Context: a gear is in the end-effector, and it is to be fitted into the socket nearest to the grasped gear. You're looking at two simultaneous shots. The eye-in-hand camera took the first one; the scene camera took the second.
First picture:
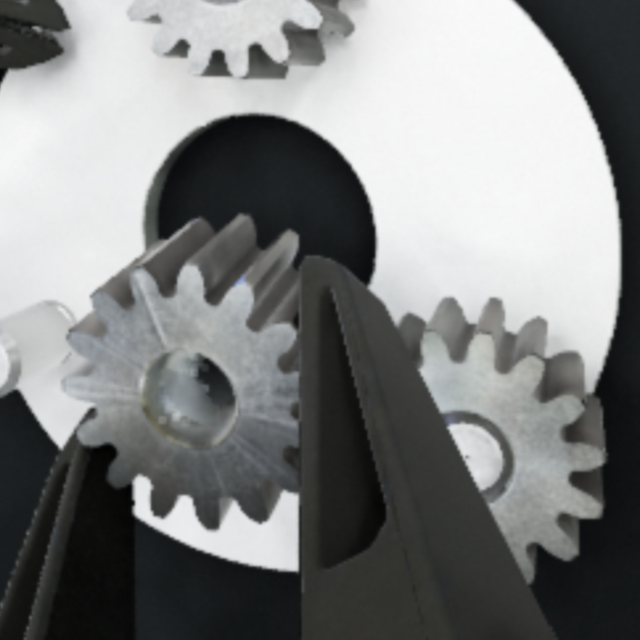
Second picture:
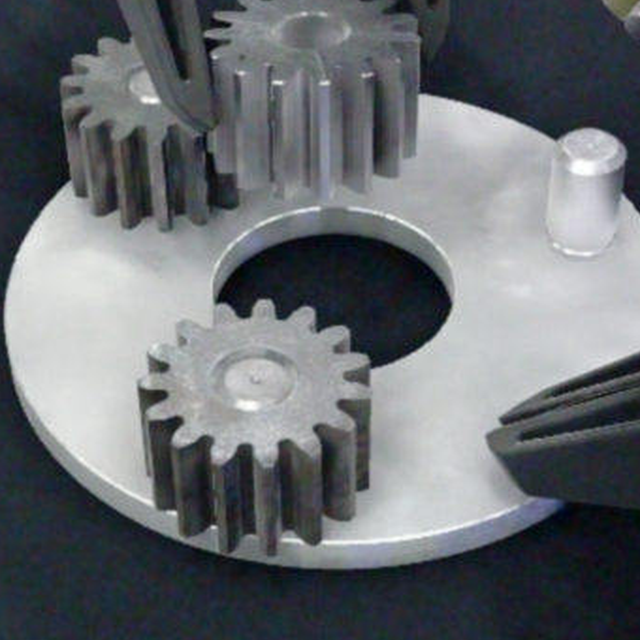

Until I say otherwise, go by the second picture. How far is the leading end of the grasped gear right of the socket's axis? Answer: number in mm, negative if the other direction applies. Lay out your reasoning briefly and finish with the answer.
Leading end at (312, 146), socket at (332, 286)
Gap along the axis ≈ 26.5 mm
Pushed straight in, it lands at (313, 244)
Its miss has a component of 18.7 px left
Scale that way ≈ 4.79 px/mm
Offset = 18.7 / 4.79 = 3.9 mm
Final answer: -3.9
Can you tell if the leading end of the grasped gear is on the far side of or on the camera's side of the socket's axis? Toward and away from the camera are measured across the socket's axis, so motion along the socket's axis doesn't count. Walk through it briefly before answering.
The second picture: leading end at (312, 146), socket at (332, 286)
The first picture: leading end at (240, 330), socket at (253, 236)
Let g be the gap along the axis, d the offset away from the second picture's camera, and s the offset to the right in the second picture
s ≈ -3.9 mm
In the second picture it looks 28.3 mm out along the axis: 0.73 g + 0.68 d = 28.3
In the first picture it looks 13.6 mm across the axis (down is positive): 0.96 d - 0.27 s = 13.6
Solving: g = 26.6 mm, d = 13.1 mm
Final answer: far side
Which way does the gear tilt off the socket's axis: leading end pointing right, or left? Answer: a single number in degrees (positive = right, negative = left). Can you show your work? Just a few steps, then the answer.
Leading end at (312, 146)
20 mm back along its center line: (311, 58)
If it were straight, that would be at (311, 66)
The difference has a component of 0.0 px right
At about 5.13 px/mm, that's 0.0 / 5.13 = 0.0 mm
Its rear end leans asin(0.0 / 20) = 0° that way
Final answer: 0
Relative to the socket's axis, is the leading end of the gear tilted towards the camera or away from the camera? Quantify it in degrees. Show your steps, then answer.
If it were straight, the gear would be seen about 51° from end-on
It's seen about 59° from end-on
Its rear end leans 59 - 51 = 8° away from the camera, so its leading end points towards the camera
Final answer: towards, 8 degrees
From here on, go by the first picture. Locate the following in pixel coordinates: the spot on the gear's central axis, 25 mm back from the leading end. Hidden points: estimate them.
(190, 395)
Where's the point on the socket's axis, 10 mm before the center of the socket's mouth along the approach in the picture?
(236, 244)
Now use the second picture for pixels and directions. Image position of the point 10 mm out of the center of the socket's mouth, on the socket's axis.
(332, 250)
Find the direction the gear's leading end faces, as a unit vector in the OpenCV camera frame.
[0.07, 0.80, 0.59]
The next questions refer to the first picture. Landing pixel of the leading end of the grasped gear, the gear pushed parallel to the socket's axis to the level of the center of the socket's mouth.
(284, 296)
